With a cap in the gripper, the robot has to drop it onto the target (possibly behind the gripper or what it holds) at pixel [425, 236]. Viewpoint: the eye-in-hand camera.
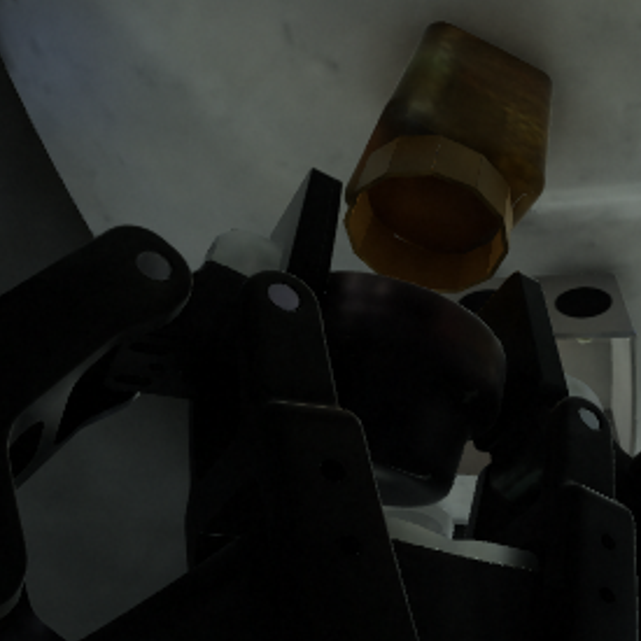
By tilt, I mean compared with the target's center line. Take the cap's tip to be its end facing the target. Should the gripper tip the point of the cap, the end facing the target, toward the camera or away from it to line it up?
Away from it
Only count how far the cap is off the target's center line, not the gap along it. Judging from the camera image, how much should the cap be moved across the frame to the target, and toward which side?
1.0 mm toward the right
